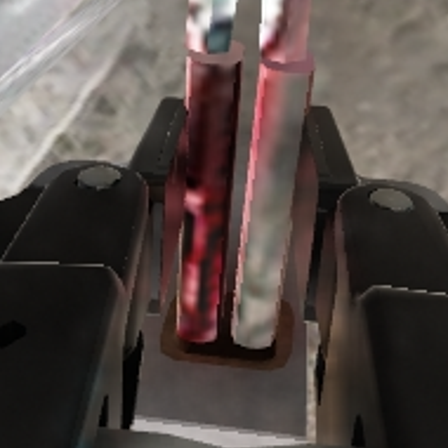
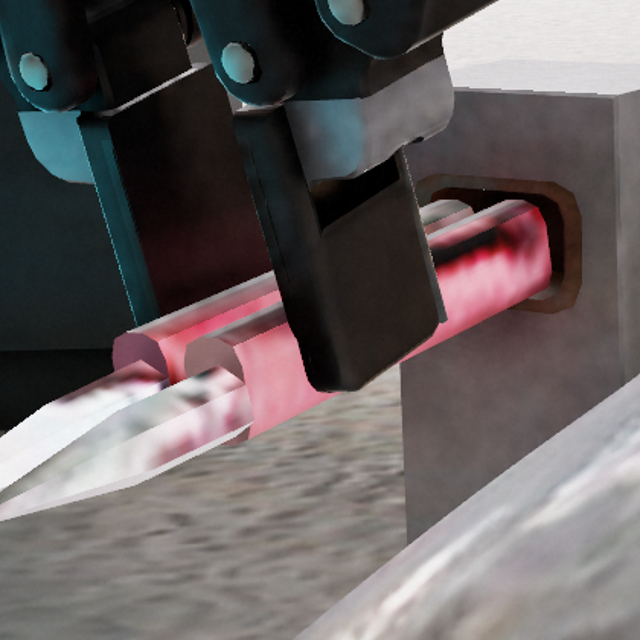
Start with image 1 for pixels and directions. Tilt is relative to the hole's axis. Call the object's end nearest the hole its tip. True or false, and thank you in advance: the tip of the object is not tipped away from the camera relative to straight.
True
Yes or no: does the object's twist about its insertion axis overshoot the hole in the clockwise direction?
No
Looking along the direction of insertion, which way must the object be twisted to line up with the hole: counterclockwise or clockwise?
clockwise
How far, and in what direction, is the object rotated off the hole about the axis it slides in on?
5 degrees counterclockwise
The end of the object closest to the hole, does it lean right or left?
It leans left.
